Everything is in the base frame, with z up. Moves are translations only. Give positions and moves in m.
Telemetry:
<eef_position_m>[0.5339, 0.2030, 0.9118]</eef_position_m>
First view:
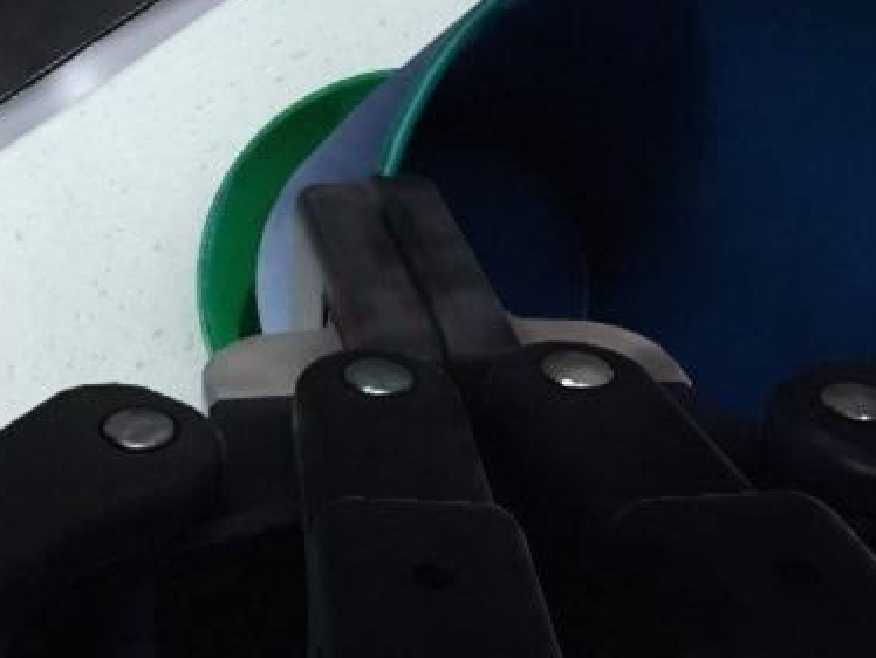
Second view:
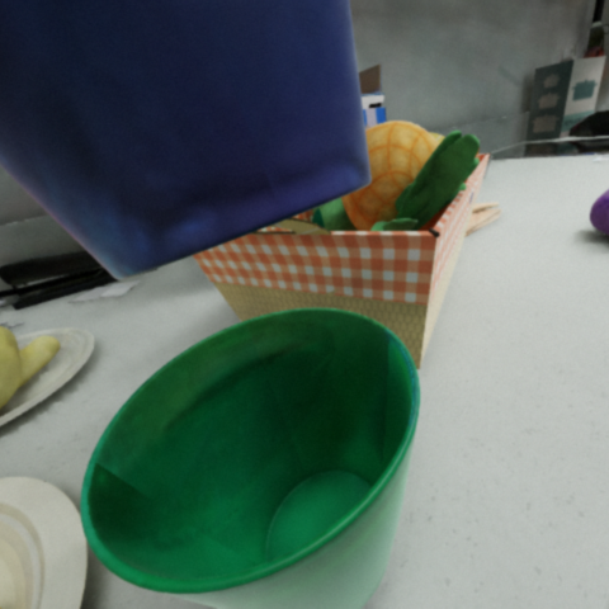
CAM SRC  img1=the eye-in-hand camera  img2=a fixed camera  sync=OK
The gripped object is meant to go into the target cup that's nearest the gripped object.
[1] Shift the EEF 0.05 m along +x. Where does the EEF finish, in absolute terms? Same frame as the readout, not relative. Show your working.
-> Now at [0.5339, 0.2030, 0.9118]
Move by [0.0500, 0.0000, 0.0000]
x: 0.5339 + 0.0500 = 0.5839
y: 0.2030 + 0.0000 = 0.2030
z: 0.9118 + 0.0000 = 0.9118
Answer: [0.5839, 0.2030, 0.9118]
